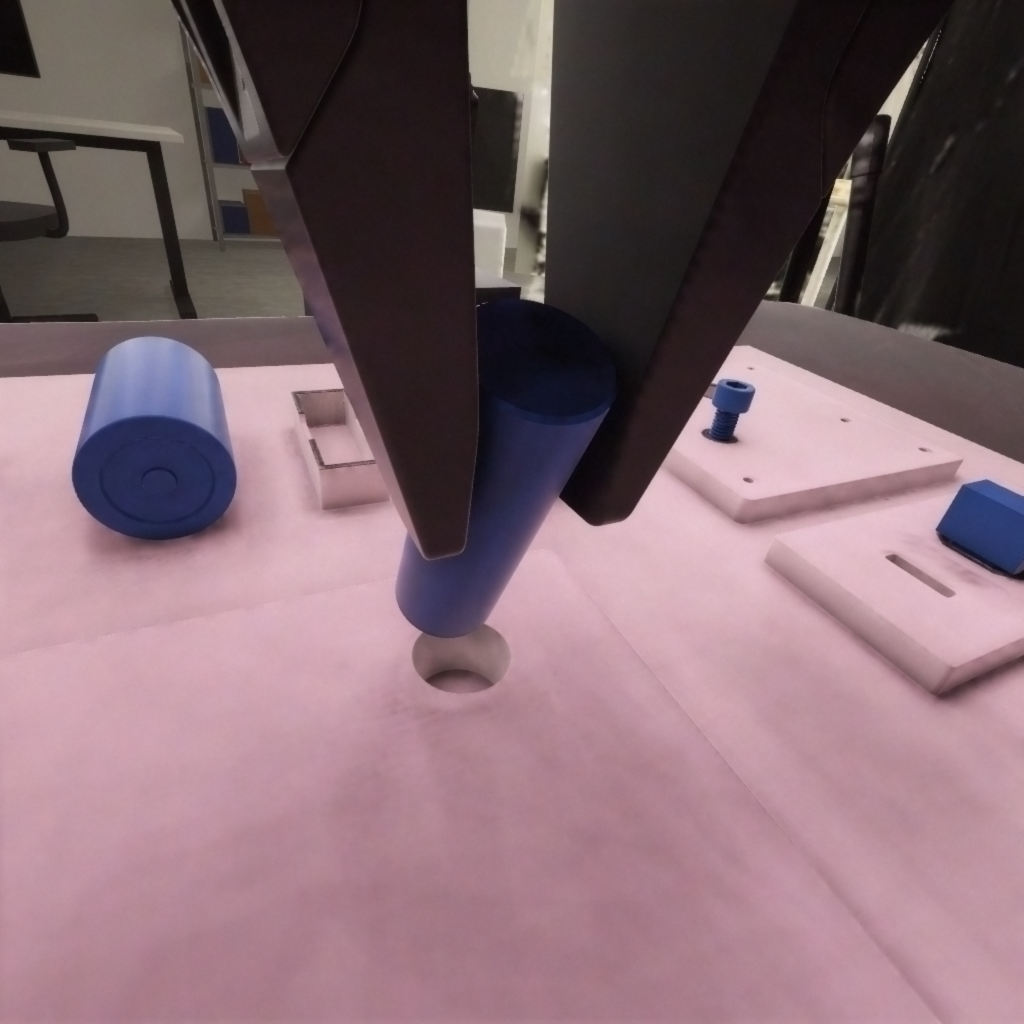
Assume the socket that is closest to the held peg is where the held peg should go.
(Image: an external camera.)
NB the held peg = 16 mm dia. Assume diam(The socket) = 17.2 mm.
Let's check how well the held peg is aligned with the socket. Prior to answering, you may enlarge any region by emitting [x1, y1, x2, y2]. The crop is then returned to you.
[210, 220, 810, 820]
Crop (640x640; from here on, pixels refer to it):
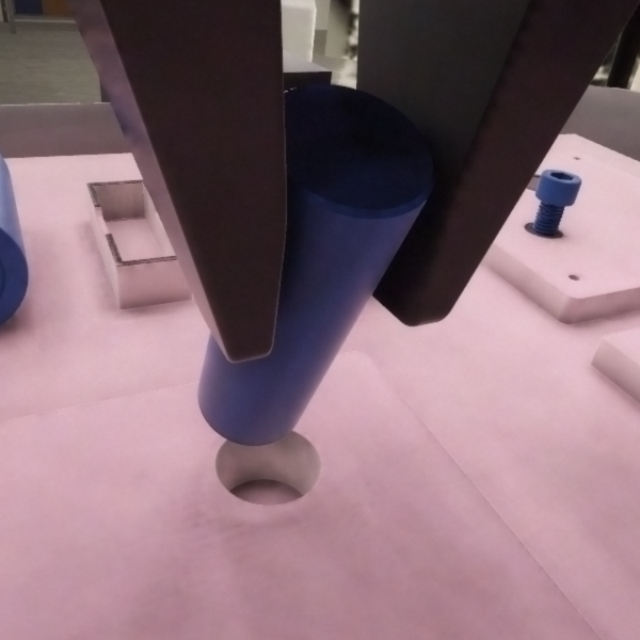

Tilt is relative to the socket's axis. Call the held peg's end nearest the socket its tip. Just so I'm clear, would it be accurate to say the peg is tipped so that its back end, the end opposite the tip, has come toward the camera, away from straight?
Yes

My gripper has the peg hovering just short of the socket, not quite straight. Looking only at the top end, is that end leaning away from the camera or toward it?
Toward the camera.

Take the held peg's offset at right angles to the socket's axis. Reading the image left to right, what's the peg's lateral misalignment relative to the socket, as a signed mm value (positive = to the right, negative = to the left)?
-3 mm

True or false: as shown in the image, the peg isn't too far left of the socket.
False

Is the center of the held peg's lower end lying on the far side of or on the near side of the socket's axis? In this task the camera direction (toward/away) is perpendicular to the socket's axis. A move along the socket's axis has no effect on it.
Near side

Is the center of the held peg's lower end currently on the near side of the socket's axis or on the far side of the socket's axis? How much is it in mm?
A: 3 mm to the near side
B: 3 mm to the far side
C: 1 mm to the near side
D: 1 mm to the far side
C

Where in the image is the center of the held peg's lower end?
[251, 396]

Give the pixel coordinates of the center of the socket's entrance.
[268, 462]

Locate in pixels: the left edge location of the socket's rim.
[215, 459]

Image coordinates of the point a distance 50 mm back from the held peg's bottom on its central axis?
[350, 143]

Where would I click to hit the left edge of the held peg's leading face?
[197, 389]

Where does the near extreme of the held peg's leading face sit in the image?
[243, 446]

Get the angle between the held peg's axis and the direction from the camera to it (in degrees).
27°

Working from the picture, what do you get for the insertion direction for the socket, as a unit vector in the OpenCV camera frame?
[-0.10, 0.84, 0.54]

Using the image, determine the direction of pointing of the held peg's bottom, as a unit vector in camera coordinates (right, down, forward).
[-0.26, 0.54, 0.80]

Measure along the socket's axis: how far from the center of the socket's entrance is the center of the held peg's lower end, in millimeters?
15 mm

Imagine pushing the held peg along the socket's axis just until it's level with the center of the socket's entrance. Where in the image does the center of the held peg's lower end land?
[247, 466]

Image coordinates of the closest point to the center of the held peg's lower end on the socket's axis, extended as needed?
[274, 392]
